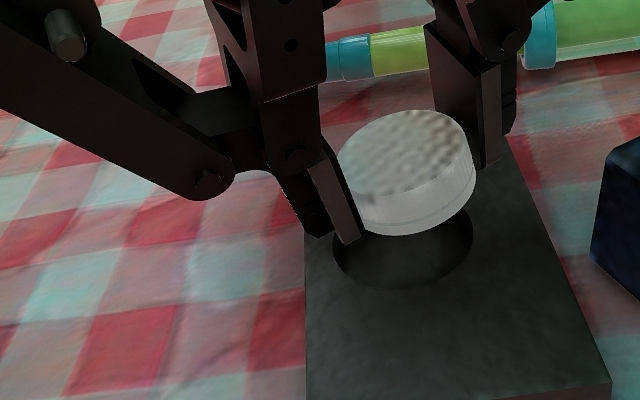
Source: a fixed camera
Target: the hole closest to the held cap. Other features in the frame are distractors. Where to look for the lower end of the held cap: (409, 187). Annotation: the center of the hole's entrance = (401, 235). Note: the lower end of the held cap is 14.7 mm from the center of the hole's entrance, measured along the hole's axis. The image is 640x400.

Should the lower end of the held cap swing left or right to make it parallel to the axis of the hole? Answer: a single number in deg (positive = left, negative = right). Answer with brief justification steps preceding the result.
Lower end at (409, 187)
10 mm back along its center line: (400, 159)
If it were straight, that would be at (404, 158)
The difference has a component of 4.9 px left
At about 3.85 px/mm, that's 4.9 / 3.85 = 1.3 mm
Its upper end leans asin(1.3 / 10) = 7° that way, so its lower end points right
=> +7
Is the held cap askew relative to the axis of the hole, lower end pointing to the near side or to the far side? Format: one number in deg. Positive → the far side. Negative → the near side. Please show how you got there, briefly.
If it were straight, the held cap would be seen about 50° from end-on
It's seen about 49° from end-on
Its upper end leans 50 - 49 = 1° to the near side, so its lower end points to the far side
=> +1
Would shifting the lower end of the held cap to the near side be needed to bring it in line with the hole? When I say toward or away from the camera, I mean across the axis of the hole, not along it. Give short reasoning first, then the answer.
Lower end at (409, 187), hole at (401, 235)
Gap along the axis ≈ 14.7 mm
Pushed straight in, it lands at (416, 225)
Its miss has a component of 7.0 px to the far side
Scale that way ≈ 2.44 px/mm
Offset = 7.0 / 2.44 = 2.9 mm
=> Yes
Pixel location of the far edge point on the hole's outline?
(393, 190)
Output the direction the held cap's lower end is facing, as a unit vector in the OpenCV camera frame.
[0.34, 0.70, 0.63]
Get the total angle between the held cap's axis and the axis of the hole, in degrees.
7
